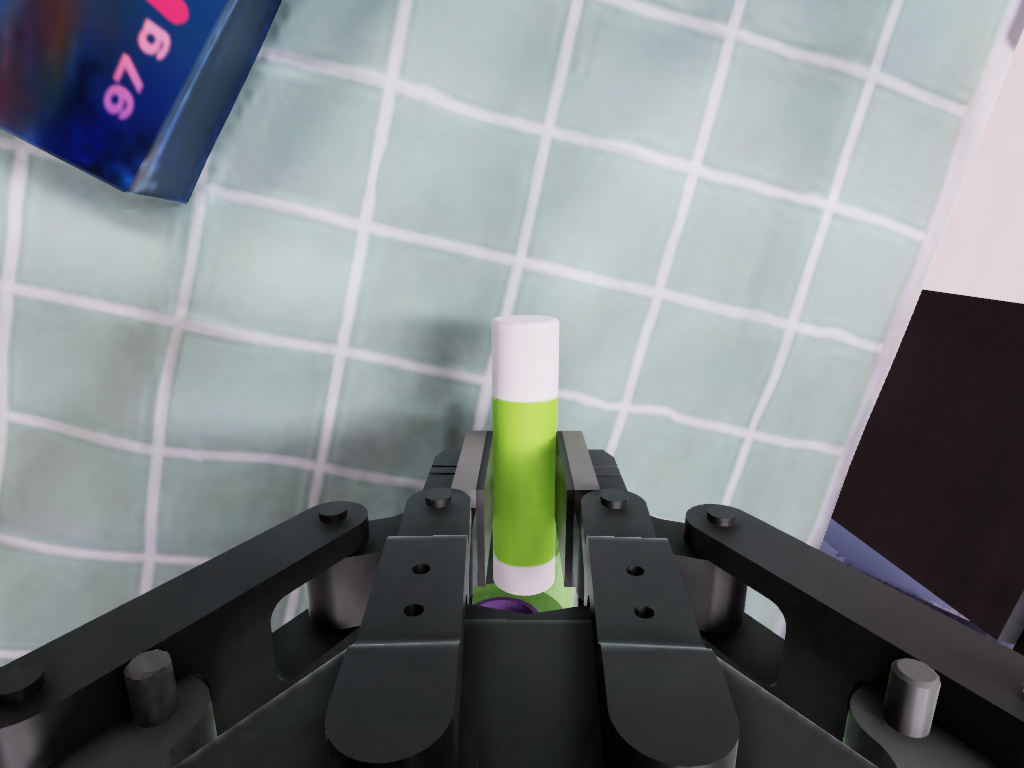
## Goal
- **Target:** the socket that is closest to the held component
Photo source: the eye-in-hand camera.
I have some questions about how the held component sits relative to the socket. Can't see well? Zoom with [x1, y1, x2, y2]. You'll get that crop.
[350, 360, 700, 710]
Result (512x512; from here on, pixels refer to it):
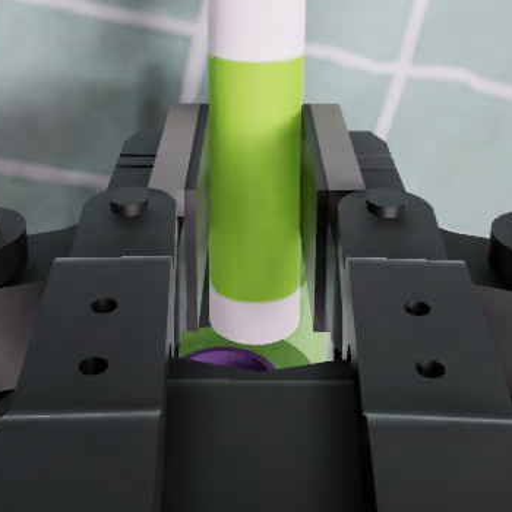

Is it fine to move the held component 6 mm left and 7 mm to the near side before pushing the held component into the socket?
Not yet. Swing the held component's tail end 2.1° to the near side, pivoting on its leading end. Then make that move, and push it straight in.

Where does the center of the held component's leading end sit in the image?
(254,321)

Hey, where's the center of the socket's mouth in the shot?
(222,380)

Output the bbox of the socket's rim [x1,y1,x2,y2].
[173, 351, 271, 412]

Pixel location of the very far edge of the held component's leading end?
(253,299)

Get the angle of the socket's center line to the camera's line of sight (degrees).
54.3°

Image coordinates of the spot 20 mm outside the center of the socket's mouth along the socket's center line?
(222,278)

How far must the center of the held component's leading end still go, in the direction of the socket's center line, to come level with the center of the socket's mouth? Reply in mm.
7 mm

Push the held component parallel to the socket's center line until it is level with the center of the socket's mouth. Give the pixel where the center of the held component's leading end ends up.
(254,357)

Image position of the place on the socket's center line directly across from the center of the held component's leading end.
(222,344)
